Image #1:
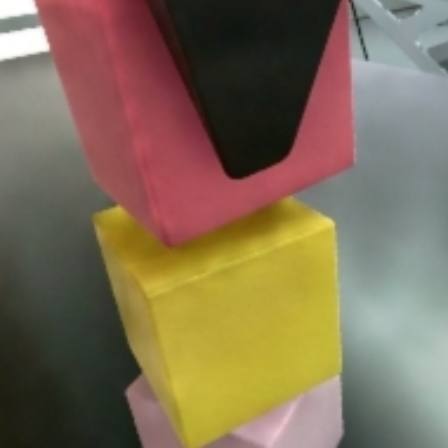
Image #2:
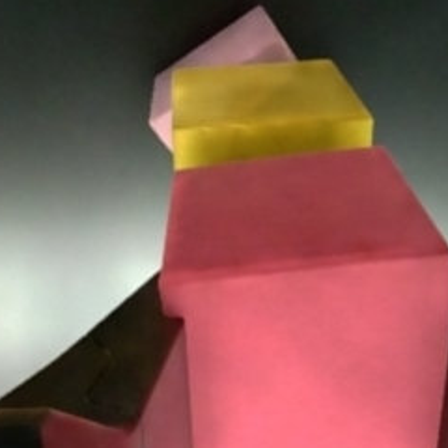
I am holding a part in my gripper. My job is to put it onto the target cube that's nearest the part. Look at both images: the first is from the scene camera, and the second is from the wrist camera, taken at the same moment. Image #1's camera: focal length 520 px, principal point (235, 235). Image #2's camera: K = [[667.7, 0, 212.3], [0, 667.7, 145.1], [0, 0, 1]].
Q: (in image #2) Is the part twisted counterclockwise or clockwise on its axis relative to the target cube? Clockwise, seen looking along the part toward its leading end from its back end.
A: counterclockwise

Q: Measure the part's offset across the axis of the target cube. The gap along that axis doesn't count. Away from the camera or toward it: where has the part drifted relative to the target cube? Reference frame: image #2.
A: Away from it

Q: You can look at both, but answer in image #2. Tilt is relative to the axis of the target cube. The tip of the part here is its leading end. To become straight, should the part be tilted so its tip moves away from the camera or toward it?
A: It should be tilted so its tip moves toward the camera.

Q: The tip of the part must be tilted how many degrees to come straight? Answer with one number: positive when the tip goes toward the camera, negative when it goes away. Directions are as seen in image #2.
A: +3°

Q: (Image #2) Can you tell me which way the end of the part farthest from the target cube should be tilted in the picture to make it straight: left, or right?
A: Right
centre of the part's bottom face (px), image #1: (215, 176)
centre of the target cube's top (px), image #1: (202, 216)
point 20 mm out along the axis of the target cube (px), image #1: (183, 109)
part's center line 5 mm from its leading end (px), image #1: (210, 151)
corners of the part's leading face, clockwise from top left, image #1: (91, 181), (246, 124), (357, 170), (168, 256)
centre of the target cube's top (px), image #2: (274, 211)
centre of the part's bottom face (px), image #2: (285, 249)
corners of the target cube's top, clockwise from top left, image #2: (170, 128), (375, 115), (366, 284), (183, 296)
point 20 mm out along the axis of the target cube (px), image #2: (291, 274)
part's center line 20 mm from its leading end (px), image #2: (300, 319)
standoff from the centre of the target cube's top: 6.3 mm
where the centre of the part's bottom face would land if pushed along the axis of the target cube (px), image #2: (280, 231)
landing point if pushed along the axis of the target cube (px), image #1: (220, 207)

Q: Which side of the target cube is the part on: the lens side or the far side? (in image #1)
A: the far side
